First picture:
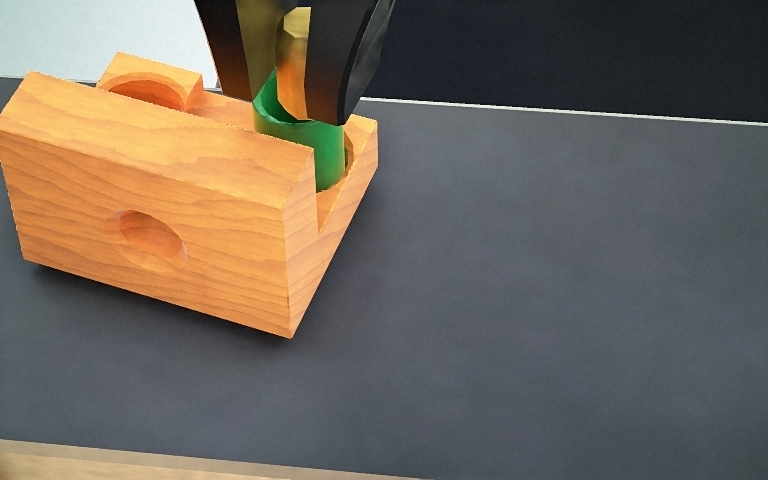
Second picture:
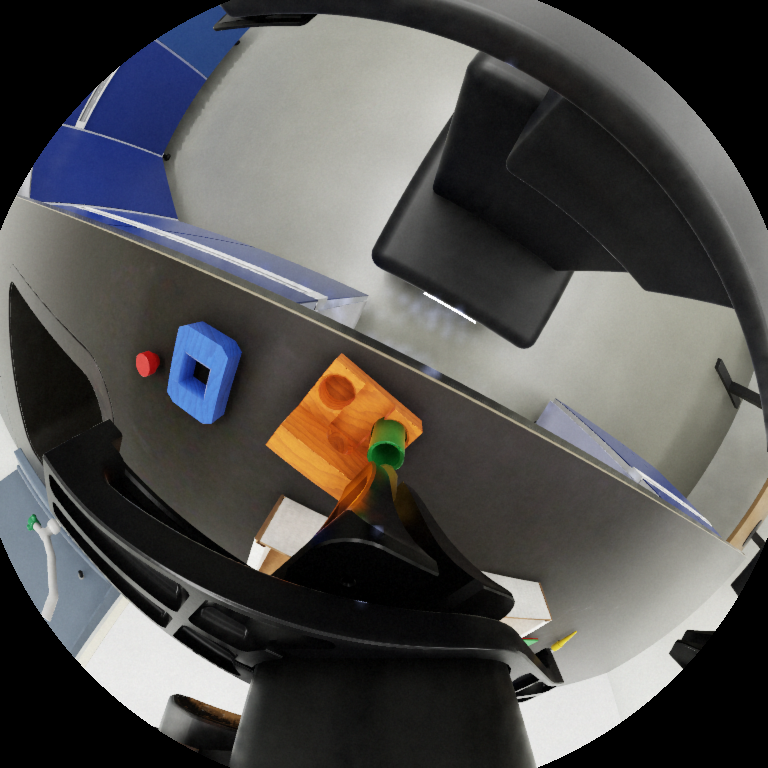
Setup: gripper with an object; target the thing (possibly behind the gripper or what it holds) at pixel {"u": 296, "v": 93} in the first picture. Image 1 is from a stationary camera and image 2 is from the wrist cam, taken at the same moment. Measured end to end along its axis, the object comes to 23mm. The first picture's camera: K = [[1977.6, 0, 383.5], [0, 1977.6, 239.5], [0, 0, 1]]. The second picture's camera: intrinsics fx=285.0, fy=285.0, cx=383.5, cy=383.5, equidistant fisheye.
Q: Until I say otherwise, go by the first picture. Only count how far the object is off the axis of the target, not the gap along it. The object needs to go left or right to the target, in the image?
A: Left

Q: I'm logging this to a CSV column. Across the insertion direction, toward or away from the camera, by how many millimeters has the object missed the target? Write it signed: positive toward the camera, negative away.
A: 6

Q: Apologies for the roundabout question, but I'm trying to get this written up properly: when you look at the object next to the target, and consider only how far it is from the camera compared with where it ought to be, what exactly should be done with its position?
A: Move it farther from the camera

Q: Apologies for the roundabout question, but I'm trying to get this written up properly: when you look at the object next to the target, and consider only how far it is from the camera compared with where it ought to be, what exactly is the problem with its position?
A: It's too close to the camera

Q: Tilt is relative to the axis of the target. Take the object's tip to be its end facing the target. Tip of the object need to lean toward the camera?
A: Yes

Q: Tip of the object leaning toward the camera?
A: No
